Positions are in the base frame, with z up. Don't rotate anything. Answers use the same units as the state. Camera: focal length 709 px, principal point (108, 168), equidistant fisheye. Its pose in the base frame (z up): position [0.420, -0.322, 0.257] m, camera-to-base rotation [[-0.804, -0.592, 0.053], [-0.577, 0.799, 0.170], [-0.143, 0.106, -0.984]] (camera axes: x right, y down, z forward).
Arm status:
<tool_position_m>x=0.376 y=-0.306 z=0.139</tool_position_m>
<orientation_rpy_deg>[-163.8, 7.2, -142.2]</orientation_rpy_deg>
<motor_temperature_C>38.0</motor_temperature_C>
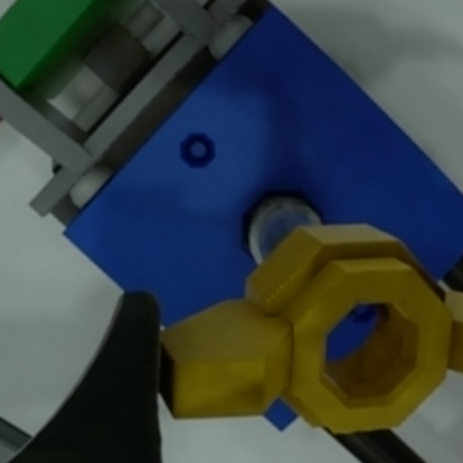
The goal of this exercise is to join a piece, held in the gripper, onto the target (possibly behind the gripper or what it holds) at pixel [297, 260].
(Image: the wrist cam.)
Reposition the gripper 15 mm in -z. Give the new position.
x=0.376 y=-0.306 z=0.124
